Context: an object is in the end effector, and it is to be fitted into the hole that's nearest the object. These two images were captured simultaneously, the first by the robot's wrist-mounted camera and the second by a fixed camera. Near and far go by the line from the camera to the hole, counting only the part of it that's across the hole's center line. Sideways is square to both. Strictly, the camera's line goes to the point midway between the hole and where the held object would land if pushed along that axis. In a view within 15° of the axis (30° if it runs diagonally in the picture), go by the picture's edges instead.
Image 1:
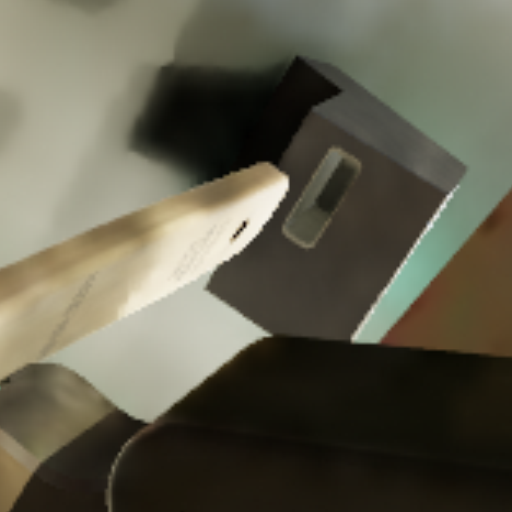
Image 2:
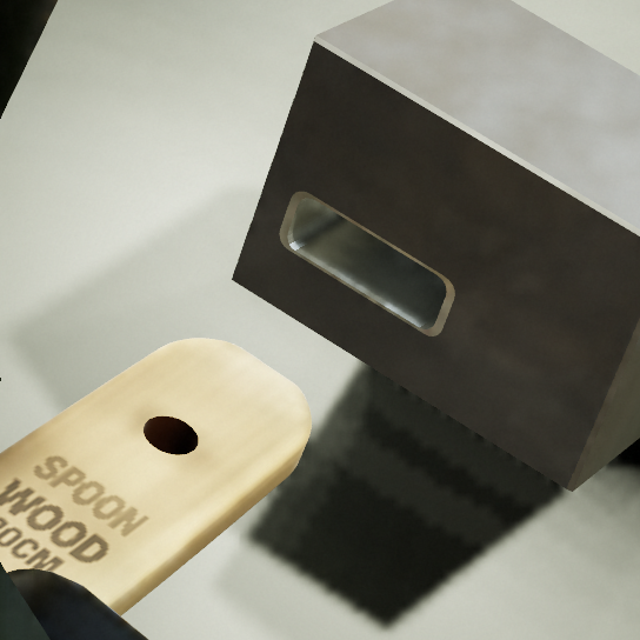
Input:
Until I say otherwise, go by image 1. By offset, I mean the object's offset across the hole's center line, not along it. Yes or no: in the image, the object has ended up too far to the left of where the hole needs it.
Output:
Yes
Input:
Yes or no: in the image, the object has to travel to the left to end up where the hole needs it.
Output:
No
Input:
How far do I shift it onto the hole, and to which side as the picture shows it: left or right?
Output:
8 mm to the right
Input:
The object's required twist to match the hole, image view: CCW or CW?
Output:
CCW
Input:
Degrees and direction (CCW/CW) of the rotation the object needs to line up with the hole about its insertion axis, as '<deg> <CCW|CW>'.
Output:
3 CCW
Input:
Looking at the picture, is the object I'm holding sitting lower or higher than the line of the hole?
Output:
higher
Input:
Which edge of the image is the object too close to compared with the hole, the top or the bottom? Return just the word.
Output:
top
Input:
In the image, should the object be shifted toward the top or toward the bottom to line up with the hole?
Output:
Toward the bottom
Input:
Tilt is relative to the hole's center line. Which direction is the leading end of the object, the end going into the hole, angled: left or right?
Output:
right
